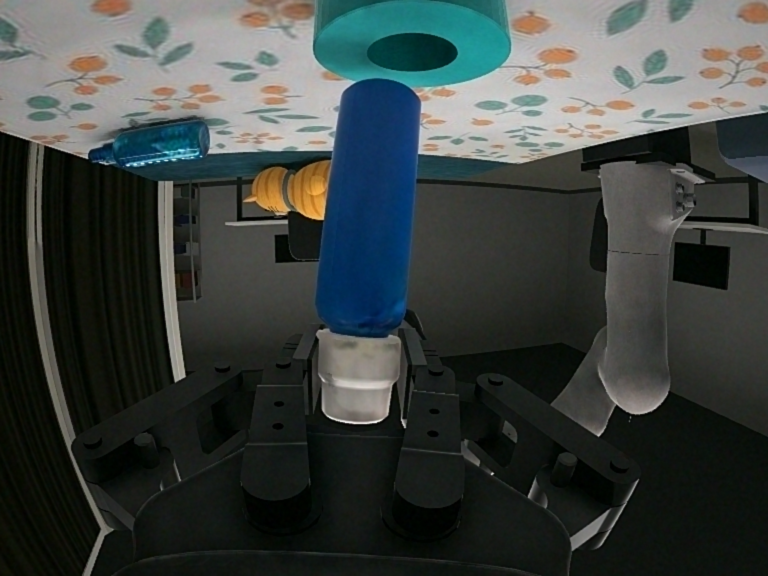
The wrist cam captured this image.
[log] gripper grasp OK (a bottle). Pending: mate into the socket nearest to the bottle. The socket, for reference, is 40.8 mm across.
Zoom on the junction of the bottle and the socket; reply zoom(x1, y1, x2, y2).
zoom(160, 0, 610, 450)
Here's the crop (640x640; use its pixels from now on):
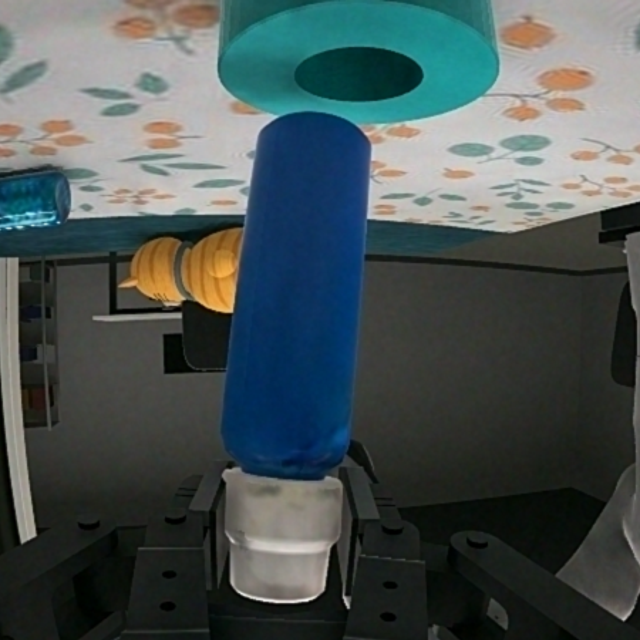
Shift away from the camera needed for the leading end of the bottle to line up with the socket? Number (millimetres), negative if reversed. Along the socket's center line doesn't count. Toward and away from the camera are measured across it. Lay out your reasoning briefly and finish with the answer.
Leading end at [315, 138], socket at [358, 76]
Gap along the axis ≈ 22.3 mm
Pushed straight in, it lands at [314, 76]
Its miss has a component of 1.3 px toward the camera
Scale that way ≈ 1.35 px/mm
Offset = 1.3 / 1.35 = 1.0 mm
Answer: 1.0
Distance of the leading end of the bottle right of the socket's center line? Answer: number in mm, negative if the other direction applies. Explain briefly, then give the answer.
Leading end at [315, 138], socket at [358, 76]
Gap along the axis ≈ 22.3 mm
Pushed straight in, it lands at [314, 76]
Its miss has a component of 44.2 px left
Scale that way ≈ 3.18 px/mm
Offset = 44.2 / 3.18 = 13.9 mm
Answer: -13.9
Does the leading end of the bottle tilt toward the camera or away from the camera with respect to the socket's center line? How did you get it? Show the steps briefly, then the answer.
If it were straight, the bottle would be seen about 70° from end-on
It's seen about 59° from end-on
Its rear end leans 70 - 59 = 11° toward the camera, so its leading end points away from the camera
Answer: Away
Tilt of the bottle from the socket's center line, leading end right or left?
Right
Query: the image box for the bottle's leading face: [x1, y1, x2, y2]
[261, 109, 369, 163]
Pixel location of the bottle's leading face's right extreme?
[369, 142]
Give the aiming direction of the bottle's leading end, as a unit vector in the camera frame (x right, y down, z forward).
[0.09, -1.00, 0.03]
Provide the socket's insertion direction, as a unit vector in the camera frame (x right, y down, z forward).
[-0.01, -0.99, -0.15]
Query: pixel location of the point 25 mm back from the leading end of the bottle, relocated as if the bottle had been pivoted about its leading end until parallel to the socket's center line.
[315, 215]
